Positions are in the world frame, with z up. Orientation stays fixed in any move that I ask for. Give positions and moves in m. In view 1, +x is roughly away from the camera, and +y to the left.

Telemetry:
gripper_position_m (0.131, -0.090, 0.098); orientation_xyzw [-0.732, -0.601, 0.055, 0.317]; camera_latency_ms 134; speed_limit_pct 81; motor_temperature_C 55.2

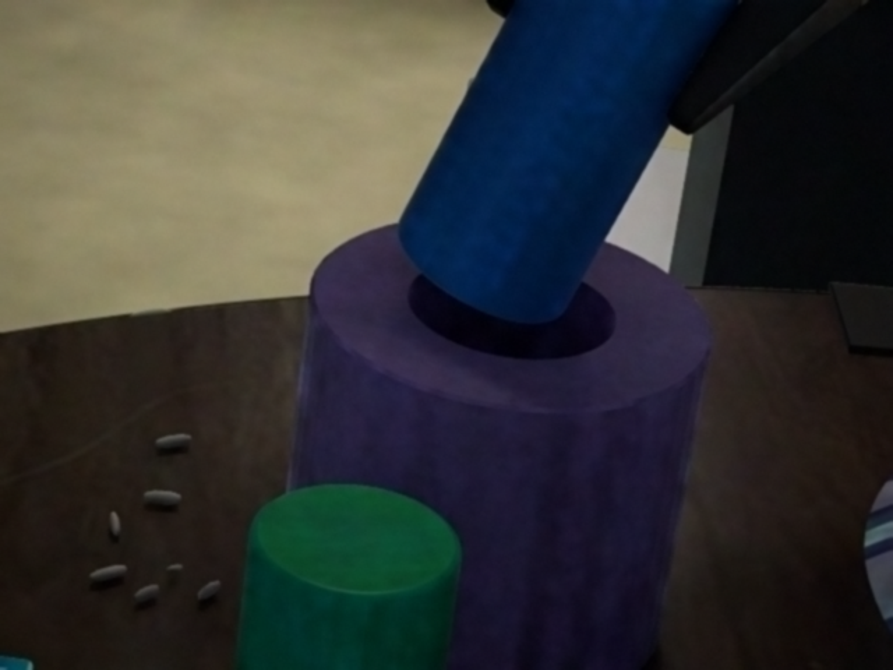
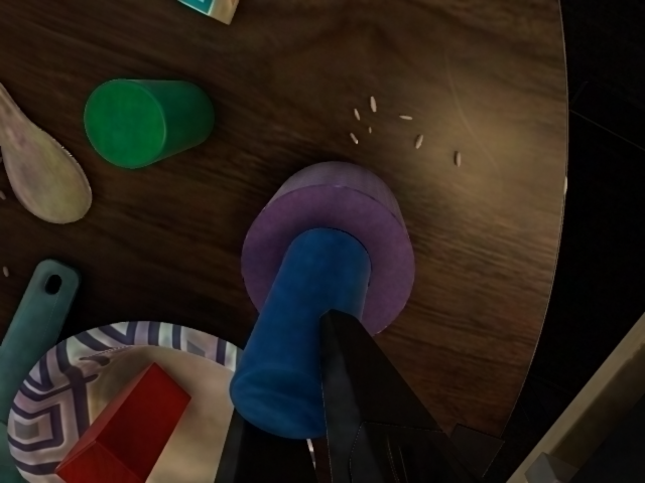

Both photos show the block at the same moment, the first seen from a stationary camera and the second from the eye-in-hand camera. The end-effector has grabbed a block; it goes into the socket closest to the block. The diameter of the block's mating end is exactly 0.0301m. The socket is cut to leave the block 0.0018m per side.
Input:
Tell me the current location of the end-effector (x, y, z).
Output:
(0.131, -0.090, 0.098)
